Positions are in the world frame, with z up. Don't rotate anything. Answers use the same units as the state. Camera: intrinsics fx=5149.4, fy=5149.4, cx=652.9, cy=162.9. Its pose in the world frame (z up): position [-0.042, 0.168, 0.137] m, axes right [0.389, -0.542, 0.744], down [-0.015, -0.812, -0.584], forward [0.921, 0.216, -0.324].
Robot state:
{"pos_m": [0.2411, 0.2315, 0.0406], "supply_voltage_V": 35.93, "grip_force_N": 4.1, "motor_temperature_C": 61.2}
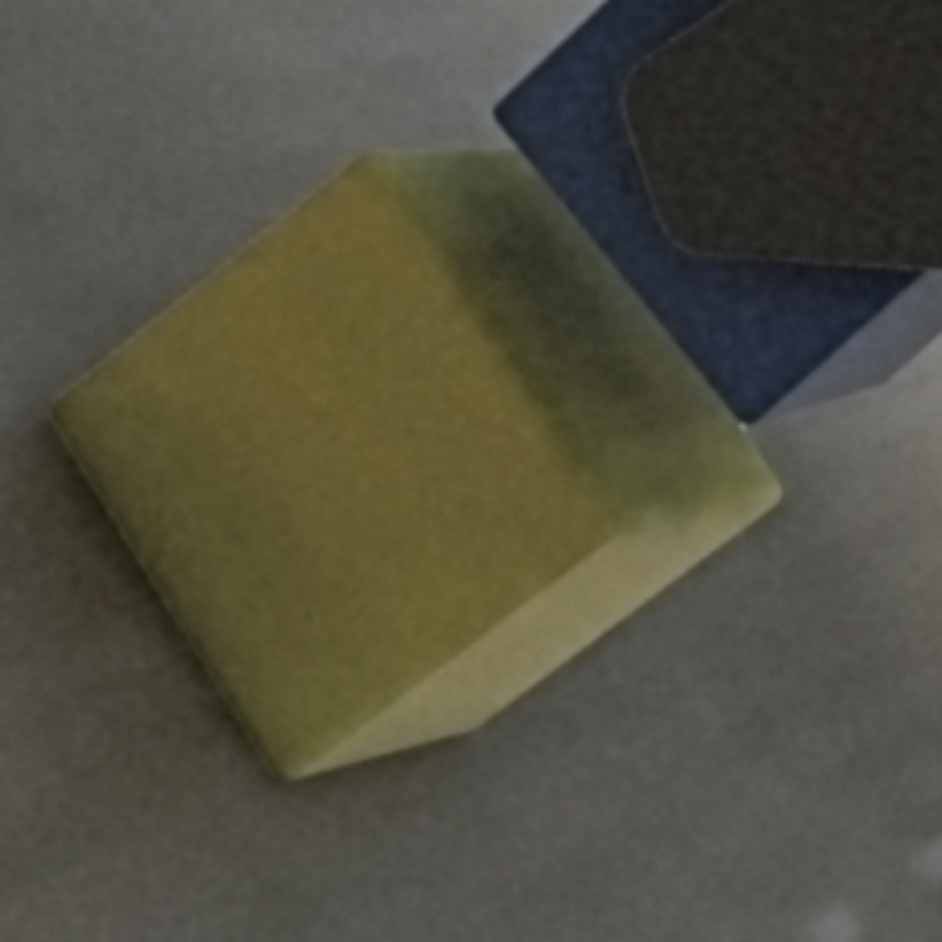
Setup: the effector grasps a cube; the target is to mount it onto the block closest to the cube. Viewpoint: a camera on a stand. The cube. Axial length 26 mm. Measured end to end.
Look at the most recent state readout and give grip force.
4.1 N
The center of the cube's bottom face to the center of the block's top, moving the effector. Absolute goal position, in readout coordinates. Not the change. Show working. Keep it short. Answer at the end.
Now at [0.2411, 0.2315, 0.0406]
Move by [-0.0008, 0.0003, -0.0076]
x: 0.2411 - 0.0008 = 0.2403
y: 0.2315 + 0.0003 = 0.2318
z: 0.0406 - 0.0076 = 0.0330
Final answer: [0.2403, 0.2318, 0.0330]
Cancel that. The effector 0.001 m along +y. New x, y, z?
[0.2411, 0.2325, 0.0406]
